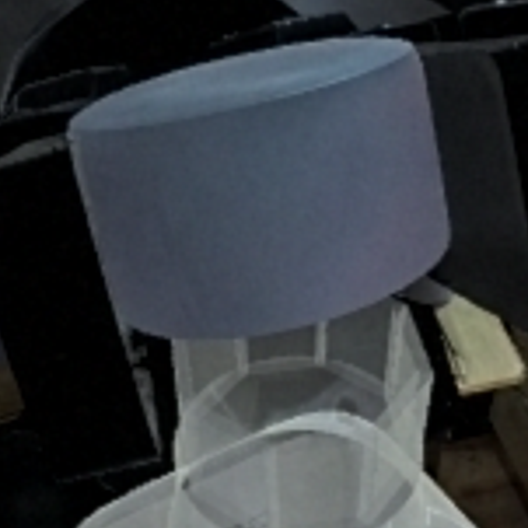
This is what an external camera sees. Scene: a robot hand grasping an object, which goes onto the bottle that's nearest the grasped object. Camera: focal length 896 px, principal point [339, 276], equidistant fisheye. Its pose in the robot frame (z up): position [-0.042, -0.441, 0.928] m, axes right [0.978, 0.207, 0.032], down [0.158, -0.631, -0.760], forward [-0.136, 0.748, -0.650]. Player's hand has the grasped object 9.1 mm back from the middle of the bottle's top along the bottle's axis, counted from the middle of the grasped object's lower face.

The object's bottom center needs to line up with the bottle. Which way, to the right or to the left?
Right

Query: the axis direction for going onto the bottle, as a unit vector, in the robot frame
[0.00, 0.00, -1.00]

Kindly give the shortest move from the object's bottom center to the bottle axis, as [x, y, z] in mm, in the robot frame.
[2.2, -1.9, 0.0]

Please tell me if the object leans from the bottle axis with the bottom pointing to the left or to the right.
Right

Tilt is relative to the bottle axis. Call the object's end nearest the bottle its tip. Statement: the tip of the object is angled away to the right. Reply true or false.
true

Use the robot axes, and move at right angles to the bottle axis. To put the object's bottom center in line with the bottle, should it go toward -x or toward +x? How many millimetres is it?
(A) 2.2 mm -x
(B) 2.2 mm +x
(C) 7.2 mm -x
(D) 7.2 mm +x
B

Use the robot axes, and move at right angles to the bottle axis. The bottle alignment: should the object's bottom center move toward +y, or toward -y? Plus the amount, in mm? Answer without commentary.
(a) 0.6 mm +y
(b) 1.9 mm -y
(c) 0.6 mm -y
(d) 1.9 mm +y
b

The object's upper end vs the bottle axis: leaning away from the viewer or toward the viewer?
Away

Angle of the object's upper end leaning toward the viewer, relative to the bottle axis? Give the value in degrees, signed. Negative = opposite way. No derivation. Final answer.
-19

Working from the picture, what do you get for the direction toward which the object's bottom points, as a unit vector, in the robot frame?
[0.28, -0.26, -0.92]

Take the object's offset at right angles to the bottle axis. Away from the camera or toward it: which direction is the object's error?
Away from the camera.

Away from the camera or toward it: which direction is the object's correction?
Toward the camera.
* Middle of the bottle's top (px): [299, 352]
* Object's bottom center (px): [281, 260]
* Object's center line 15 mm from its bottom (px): [243, 95]
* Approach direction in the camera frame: [-0.03, 0.76, 0.65]
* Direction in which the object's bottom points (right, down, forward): [0.19, 0.91, 0.37]
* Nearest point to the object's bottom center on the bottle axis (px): [299, 278]
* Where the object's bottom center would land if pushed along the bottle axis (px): [282, 334]
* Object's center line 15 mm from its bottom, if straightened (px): [279, 112]
